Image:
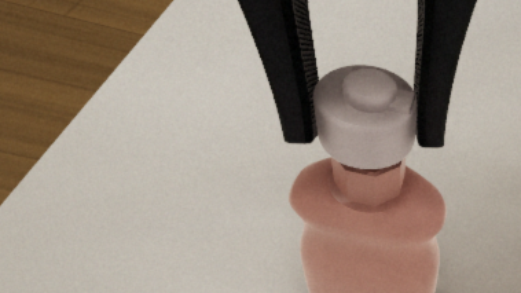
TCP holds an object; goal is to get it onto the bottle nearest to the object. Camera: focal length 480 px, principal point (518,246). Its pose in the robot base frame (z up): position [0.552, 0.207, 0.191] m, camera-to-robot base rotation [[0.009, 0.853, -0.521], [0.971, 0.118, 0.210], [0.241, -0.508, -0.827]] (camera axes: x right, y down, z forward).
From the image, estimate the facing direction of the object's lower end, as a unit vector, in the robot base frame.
[0.05, 0.01, -1.00]
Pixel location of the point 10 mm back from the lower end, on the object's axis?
(366,108)
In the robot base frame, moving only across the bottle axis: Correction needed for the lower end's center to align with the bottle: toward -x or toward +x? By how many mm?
3 mm +x
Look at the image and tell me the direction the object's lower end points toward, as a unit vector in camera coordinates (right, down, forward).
[-0.23, 0.55, 0.80]
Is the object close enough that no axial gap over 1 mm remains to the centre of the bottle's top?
yes
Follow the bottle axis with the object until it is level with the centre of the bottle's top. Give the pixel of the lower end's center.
(368,139)
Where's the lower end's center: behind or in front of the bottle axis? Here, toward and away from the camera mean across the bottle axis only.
behind
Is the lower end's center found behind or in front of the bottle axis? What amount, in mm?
3 mm behind
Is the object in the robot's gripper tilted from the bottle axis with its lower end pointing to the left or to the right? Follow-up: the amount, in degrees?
0°
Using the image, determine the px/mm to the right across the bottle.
3.8
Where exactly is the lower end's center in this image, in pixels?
(367,137)
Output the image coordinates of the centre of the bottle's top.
(369,147)
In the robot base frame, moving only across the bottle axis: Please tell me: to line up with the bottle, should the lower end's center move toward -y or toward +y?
+y
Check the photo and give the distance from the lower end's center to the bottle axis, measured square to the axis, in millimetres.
3
